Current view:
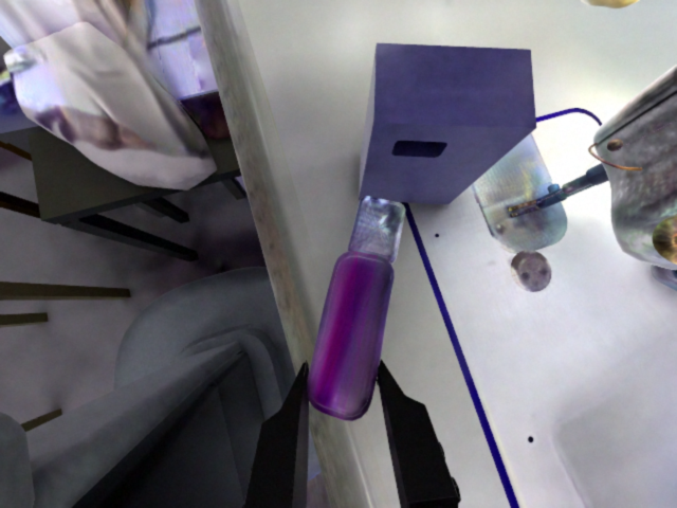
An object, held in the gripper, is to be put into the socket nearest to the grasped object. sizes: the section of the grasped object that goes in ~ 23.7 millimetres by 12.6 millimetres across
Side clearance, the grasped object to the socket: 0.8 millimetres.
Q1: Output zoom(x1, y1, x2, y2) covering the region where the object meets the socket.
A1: zoom(230, 80, 550, 400)
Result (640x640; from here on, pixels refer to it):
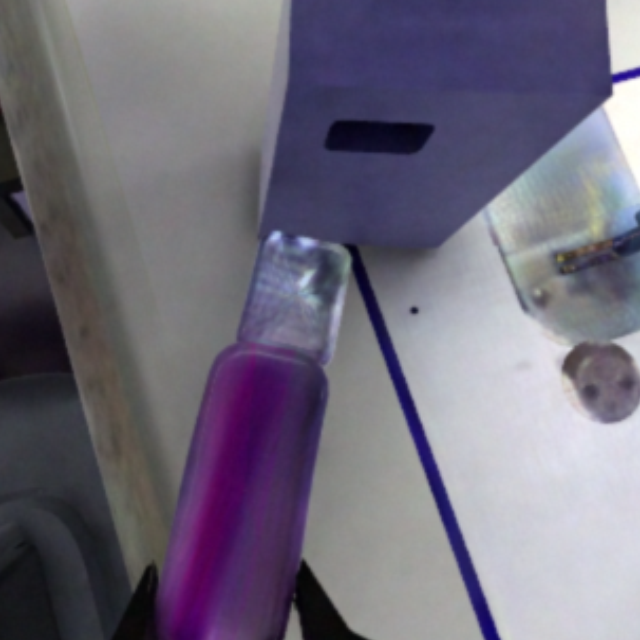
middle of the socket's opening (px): (377, 138)
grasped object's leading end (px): (305, 244)
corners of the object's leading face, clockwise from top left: (266, 225), (352, 243), (342, 263), (263, 246)
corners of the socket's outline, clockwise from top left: (332, 119), (438, 124), (417, 154), (321, 150)
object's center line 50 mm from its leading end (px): (265, 435)
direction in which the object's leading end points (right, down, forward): [0.23, -0.94, 0.26]
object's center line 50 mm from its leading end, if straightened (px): (300, 441)
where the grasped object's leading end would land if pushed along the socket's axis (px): (308, 151)
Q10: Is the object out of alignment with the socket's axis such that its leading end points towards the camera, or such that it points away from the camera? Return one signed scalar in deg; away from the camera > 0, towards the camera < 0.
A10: +8
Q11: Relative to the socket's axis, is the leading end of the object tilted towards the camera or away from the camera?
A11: away
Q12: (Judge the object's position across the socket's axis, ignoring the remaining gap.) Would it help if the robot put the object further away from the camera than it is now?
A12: No
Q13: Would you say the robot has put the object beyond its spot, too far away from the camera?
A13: Yes
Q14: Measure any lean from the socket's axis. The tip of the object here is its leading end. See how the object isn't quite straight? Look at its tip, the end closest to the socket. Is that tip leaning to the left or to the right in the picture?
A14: Right
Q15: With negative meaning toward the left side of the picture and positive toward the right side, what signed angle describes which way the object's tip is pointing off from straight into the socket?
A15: +9°
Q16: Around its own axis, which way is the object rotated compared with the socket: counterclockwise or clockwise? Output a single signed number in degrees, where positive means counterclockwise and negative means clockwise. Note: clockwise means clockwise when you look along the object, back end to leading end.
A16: +2
